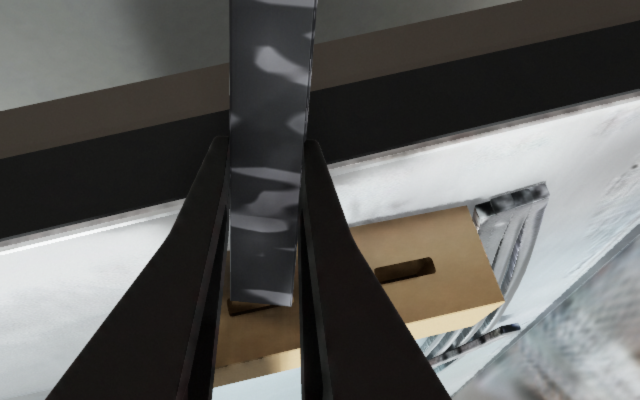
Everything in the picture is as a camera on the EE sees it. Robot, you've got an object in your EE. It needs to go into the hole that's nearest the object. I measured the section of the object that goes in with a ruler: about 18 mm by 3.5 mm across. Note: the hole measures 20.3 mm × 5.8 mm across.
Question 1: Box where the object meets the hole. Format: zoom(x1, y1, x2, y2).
zoom(140, 130, 400, 390)
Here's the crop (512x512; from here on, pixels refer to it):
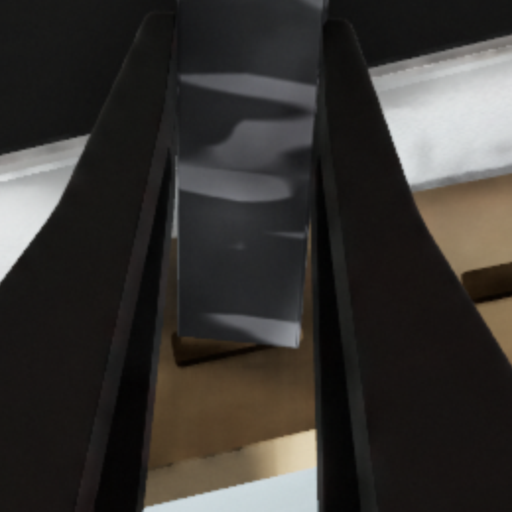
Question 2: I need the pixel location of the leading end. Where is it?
[239, 335]
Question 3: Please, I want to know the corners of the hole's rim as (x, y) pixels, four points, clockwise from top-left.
[169, 333], [296, 306], [304, 341], [176, 368]
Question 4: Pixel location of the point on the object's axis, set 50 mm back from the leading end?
[250, 62]
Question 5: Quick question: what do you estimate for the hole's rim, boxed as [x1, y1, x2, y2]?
[169, 306, 304, 368]
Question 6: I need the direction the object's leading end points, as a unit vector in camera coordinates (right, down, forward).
[-0.09, 0.77, 0.63]
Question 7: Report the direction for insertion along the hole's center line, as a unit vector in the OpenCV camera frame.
[-0.11, 0.45, 0.89]
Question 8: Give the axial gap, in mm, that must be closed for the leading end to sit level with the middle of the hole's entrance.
9.2 mm
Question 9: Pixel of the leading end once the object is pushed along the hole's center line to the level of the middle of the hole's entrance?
[238, 352]
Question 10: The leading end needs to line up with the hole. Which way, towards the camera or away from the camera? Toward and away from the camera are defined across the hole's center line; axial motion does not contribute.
Away
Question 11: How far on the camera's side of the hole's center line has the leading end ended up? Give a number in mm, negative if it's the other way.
+2.5
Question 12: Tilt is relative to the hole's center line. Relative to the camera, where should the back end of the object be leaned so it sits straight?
Toward the camera
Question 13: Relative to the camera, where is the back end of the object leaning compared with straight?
Away from the camera
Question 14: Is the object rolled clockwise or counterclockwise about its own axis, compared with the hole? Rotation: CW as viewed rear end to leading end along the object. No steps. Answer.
Clockwise
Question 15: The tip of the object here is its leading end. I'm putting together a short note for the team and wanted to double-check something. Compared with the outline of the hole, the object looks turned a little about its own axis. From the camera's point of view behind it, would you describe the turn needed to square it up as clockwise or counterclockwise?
Counterclockwise
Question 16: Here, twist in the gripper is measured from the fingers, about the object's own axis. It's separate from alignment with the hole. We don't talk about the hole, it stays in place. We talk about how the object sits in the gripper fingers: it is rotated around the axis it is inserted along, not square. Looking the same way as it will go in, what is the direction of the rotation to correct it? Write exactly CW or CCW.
CCW
